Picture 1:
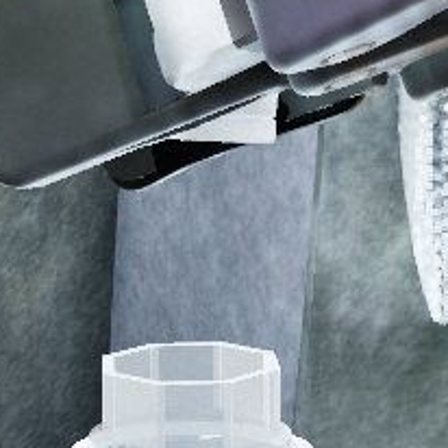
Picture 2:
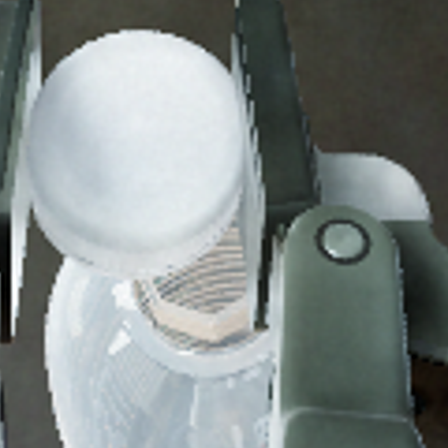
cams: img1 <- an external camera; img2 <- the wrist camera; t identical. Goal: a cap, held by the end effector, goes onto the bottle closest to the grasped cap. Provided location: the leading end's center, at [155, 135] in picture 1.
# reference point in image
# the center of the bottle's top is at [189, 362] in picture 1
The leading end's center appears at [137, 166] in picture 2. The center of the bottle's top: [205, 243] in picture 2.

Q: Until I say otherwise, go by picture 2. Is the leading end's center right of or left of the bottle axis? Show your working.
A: Leading end at [137, 166], bottle at [205, 243]
Gap along the axis ≈ 29.3 mm
Pushed straight on, it lands at [157, 238]
Its miss has a component of 46.6 px left
Scale that way ≈ 6.68 px/mm
Offset = 46.6 / 6.68 = 7.0 mm
Answer: Left
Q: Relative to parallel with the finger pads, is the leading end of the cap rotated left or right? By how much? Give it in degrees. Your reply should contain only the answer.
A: Left, 1°
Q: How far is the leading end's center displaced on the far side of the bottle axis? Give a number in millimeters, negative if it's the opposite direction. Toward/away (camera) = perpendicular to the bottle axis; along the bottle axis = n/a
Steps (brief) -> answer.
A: Picture 2: leading end at [137, 166], bottle at [205, 243]
Picture 1: leading end at [155, 135], bottle at [189, 362]
Let g be the gap along the axis, d the offset away from picture 2's camera, and s the offset to the right in picture 2
s ≈ -7.0 mm
In picture 2 it looks 11.2 mm out along the axis: 0.3 g + 0.95 d + 0.06 s = 11.2
In picture 1 it looks 27.0 mm out along the axis: 0.97 g + 0.04 d + 0.23 s = 27.0
Solving: g = 29.4 mm, d = 3.0 mm
Answer: 3.0
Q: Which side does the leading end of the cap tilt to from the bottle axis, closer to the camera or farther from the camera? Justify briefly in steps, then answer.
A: If it were straight, the cap would be seen about 22° from end-on
It's seen about 20° from end-on
Its tail end leans 22 - 20 = 2° closer to the camera, so its leading end points farther from the camera
Answer: Farther
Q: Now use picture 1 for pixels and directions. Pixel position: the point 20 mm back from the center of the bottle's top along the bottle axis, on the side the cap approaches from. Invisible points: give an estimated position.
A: [189, 203]
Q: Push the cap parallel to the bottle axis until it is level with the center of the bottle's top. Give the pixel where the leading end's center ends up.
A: [156, 375]
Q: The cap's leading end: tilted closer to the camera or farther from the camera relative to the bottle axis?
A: Closer
